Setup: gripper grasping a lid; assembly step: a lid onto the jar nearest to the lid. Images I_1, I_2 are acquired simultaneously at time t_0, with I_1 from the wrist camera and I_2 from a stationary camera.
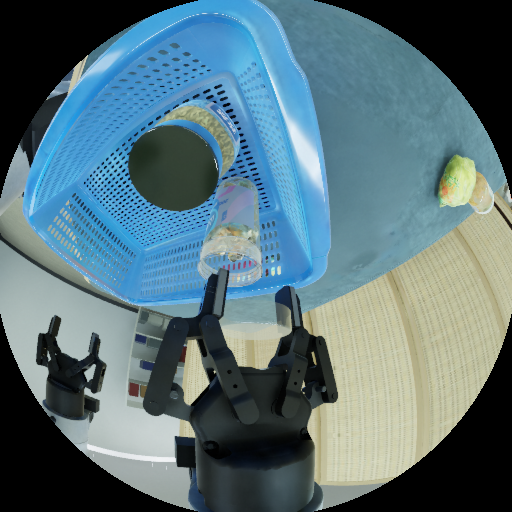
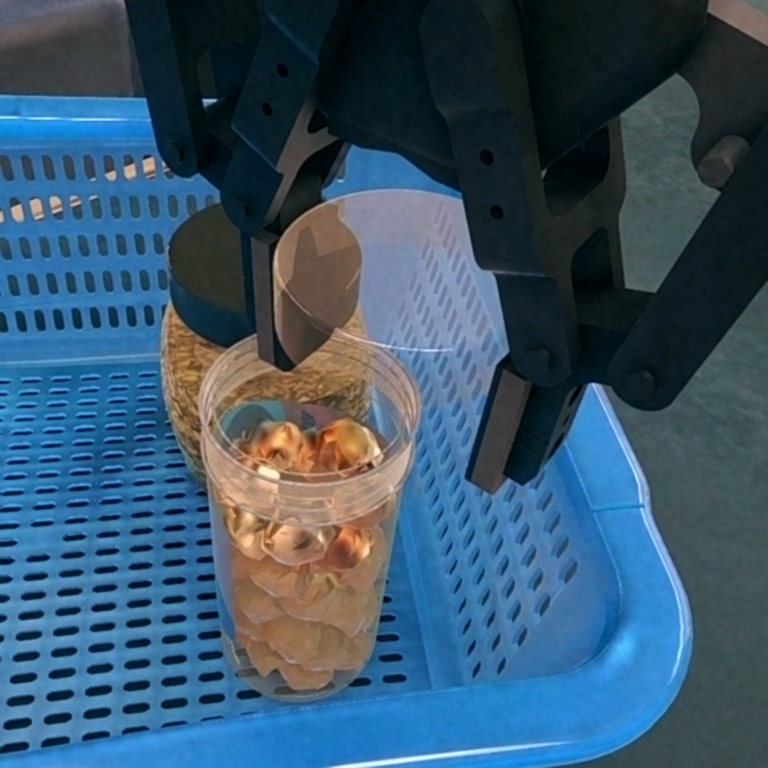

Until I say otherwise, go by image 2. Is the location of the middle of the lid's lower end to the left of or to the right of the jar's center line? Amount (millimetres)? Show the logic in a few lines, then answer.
Leading end at (403, 316), jar at (311, 398)
Gap along the axis ≈ 35.1 mm
Pushed straight on, it lands at (387, 425)
Its miss has a component of 78.4 px to the right
Scale that way ≈ 4.08 px/mm
Offset = 78.4 / 4.08 = 19.2 mm
=> 19.2 mm right

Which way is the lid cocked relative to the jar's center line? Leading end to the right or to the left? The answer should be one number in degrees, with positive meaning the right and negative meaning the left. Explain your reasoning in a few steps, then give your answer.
Leading end at (403, 316)
10 mm back along its center line: (406, 279)
If it were straight, that would be at (408, 280)
The difference has a component of 1.5 px to the left
At about 4.85 px/mm, that's 1.5 / 4.85 = 0.3 mm
Its back end leans asin(0.3 / 10) = 2° that way, so its leading end points to the right
=> 2

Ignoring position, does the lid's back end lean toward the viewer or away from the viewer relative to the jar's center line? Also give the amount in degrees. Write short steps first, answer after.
If it were straight, the lid would be seen about 49° from end-on
It's seen about 50° from end-on
Its back end leans 50 - 49 = 1° away from the viewer, so its leading end points toward the viewer
=> 1° away

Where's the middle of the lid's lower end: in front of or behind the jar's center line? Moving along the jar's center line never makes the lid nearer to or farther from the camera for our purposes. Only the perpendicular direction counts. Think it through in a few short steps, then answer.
Image 2: leading end at (403, 316), jar at (311, 398)
Image 1: leading end at (254, 314), jar at (229, 272)
Let g be the gap along the axis, d the offset away from image 2's camera, and s the offset to the right in image 2
s ≈ 19.2 mm
In image 2 it looks 18.3 mm out along the axis: 0.69 g + 0.73 d - 0.05 s = 18.3
In image 1 it looks 30.5 mm out along the axis: 0.85 g - 0.51 d - 0.14 s = 30.5
Solving: g = 35.0 mm, d = -6.7 mm
=> In front

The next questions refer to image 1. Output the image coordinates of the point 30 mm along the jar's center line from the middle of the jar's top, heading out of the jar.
(227, 305)

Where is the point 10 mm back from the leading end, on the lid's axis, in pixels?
(254, 326)

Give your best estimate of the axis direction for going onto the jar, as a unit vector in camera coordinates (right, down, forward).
[-0.02, -0.80, 0.61]

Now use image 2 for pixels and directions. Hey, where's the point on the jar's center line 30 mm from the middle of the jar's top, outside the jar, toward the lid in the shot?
(315, 306)

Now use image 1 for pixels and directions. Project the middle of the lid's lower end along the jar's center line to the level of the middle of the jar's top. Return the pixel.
(253, 274)

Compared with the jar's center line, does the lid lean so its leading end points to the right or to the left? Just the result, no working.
Right

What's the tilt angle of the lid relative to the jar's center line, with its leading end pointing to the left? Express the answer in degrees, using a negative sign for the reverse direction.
-2
